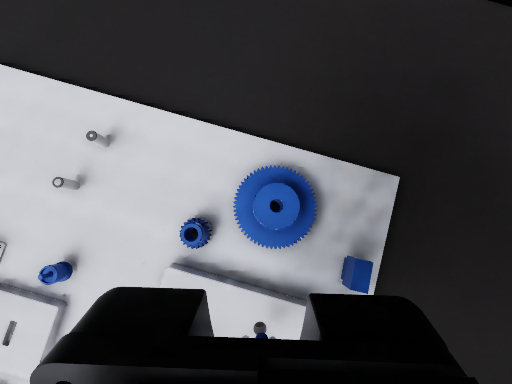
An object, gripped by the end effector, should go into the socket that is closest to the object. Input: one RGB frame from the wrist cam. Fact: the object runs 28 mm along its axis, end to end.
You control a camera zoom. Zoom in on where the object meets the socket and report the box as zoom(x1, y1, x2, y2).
zoom(200, 284, 300, 384)
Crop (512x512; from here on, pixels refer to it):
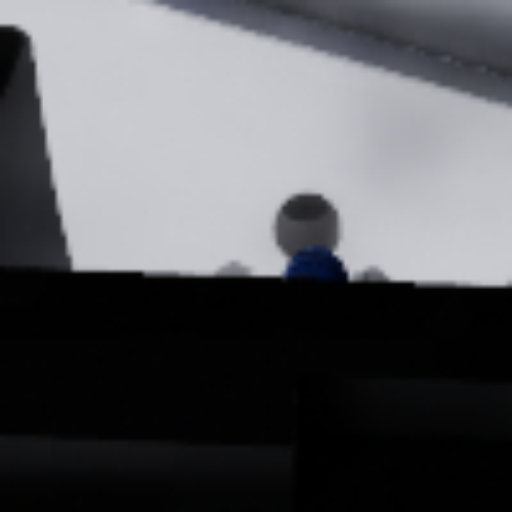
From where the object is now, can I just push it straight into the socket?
No. Tilt the object's tail end 5° to the right and 8° further from the camera, pivoting on its leading end. Then push it straight in.
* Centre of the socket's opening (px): (307,228)
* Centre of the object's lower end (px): (315,281)
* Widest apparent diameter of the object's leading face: 73 px
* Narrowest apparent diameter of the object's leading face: 65 px
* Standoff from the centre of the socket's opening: 15.9 mm
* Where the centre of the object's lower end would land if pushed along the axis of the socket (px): (310,229)
